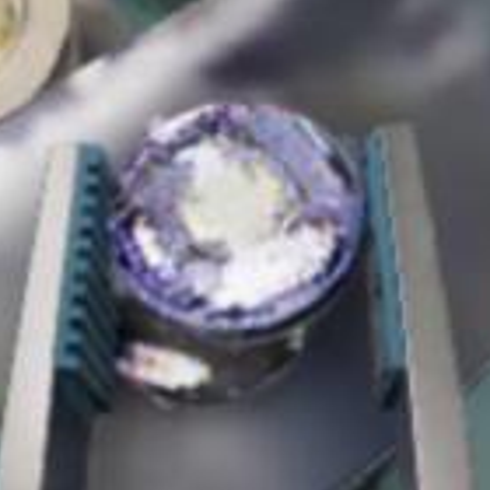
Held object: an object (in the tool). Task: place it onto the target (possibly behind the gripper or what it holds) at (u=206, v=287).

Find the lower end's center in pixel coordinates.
(238, 228)
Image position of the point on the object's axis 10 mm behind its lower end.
(234, 207)
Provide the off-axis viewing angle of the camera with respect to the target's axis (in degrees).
8.3
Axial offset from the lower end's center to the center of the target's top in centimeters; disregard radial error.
Unclear when looking along the axis: about 0.00 to 1.40 cm. A side view would settle it.
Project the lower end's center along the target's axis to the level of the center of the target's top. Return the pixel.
(233, 235)
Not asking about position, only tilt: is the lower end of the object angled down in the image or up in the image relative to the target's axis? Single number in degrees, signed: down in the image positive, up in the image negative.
10.7
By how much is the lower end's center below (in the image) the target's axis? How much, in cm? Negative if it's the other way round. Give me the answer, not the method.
-1.02
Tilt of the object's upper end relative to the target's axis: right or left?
Left
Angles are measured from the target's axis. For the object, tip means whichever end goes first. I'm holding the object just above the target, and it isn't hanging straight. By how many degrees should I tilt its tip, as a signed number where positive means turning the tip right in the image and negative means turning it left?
-11.6°
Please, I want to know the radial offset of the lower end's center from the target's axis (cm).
1.14
